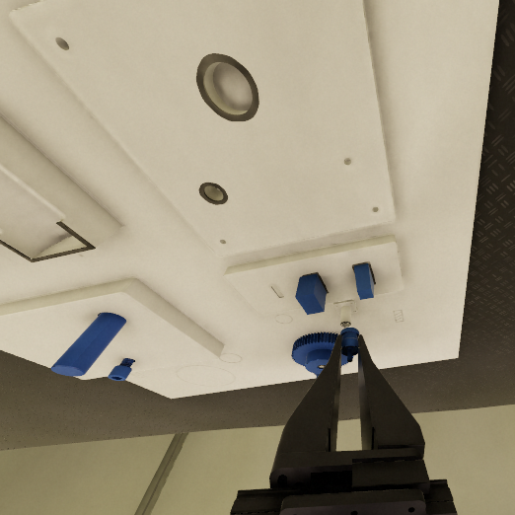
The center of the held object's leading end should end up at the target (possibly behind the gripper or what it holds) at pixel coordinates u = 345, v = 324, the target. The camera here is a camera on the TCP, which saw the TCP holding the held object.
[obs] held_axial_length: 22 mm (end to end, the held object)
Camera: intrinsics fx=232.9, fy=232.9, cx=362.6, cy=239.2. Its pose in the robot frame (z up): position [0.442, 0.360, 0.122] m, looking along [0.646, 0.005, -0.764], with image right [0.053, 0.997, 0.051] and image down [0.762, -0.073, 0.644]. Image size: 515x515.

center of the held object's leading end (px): (349, 332)
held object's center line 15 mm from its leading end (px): (349, 351)
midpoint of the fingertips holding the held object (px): (350, 341)
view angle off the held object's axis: 54.7°
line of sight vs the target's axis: 60.1°
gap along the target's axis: 8.2 mm
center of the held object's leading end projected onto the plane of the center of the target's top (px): (349, 323)
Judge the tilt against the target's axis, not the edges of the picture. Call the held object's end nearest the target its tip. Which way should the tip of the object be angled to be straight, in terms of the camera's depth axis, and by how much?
Toward the camera, 7.1°
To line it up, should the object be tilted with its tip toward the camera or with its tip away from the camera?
Tilt it 7.1° with its tip toward the camera.
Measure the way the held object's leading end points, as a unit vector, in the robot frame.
[0.12, 0.00, -0.99]
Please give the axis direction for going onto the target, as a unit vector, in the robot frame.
[0.00, 0.00, -1.00]
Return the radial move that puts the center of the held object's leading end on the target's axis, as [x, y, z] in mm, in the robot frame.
[2.0, -3.5, 0.0]
